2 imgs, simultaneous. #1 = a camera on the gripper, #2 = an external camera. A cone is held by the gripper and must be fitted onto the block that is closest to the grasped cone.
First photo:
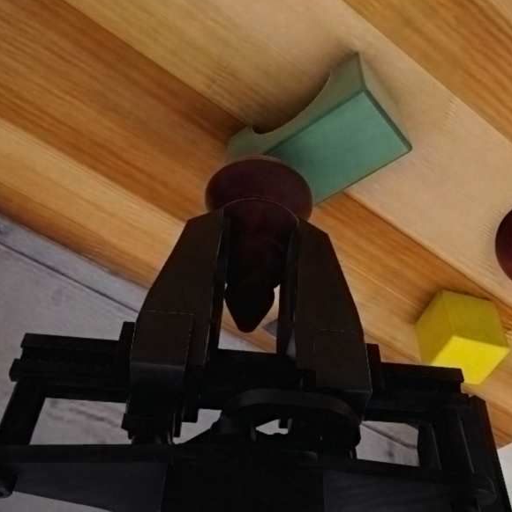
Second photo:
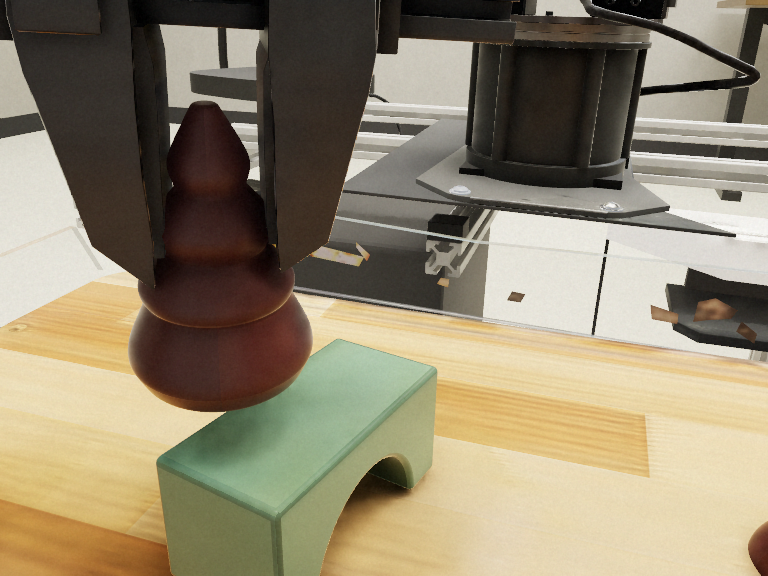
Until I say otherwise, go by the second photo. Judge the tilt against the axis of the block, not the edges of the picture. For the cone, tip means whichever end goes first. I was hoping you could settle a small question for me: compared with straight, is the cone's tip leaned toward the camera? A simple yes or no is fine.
No
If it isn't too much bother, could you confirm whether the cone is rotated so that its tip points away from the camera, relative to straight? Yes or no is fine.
Yes
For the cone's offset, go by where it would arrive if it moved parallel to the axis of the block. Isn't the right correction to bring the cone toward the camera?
No
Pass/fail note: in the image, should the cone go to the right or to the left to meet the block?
To the right
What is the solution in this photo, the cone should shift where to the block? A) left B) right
B
